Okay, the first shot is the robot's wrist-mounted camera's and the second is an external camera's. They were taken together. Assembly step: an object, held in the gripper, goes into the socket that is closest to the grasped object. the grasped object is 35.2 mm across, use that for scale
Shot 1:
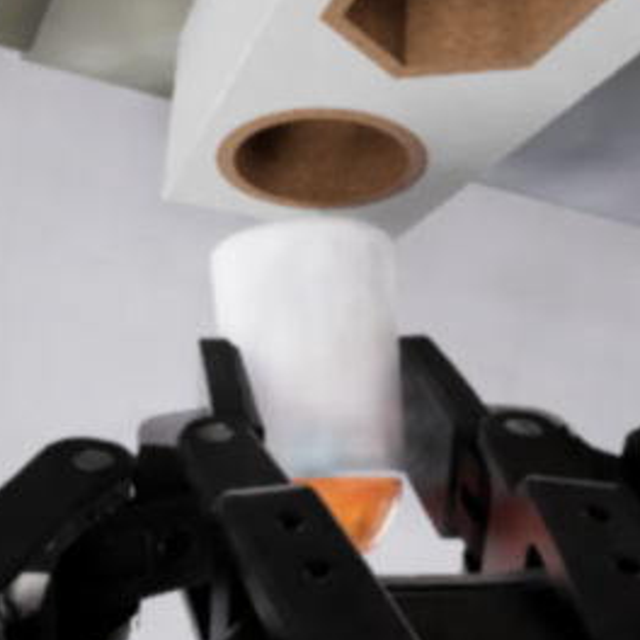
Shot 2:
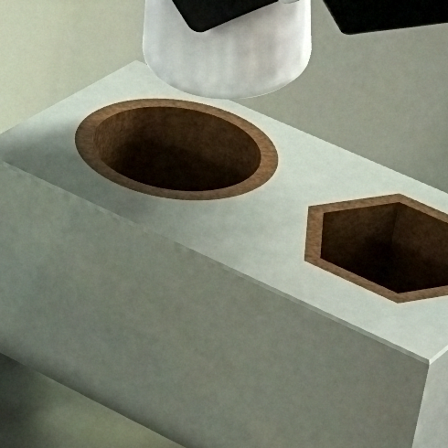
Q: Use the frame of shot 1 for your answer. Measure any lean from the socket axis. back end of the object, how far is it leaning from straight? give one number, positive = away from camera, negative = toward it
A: +5°
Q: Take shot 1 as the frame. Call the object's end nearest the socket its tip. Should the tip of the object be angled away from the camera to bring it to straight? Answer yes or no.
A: yes
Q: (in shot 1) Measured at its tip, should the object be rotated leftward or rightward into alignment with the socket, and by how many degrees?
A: Rightward, 7°
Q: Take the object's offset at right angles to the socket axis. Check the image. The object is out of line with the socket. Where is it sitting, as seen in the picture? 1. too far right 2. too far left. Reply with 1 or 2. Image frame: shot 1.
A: 2
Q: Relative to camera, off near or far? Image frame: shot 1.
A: Near
